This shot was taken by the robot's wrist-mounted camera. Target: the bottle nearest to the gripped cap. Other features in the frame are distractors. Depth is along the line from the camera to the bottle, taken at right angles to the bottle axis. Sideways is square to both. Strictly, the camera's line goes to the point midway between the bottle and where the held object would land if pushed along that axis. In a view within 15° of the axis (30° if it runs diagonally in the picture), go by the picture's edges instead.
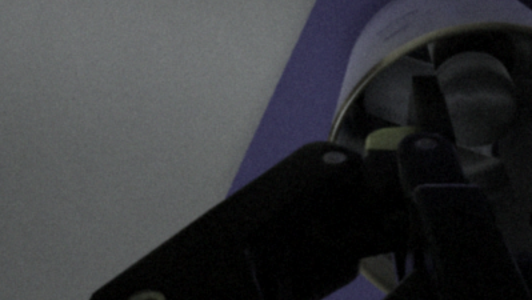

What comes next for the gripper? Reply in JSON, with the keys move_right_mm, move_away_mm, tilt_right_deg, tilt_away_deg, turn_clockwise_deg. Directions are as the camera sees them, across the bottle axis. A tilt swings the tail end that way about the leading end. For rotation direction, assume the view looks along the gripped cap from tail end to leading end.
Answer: {"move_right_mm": 5.0, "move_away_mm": -2.7, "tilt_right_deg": 1, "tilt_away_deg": -9, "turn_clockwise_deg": 0}
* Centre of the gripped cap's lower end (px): [469, 89]
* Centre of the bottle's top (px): [478, 64]
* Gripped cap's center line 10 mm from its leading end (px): [475, 105]
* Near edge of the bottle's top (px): [466, 38]
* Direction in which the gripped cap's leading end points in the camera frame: [-0.01, -0.47, 0.88]
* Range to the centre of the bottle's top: 18.3 cm
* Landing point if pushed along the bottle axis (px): [466, 81]
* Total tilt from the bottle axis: 8.9°
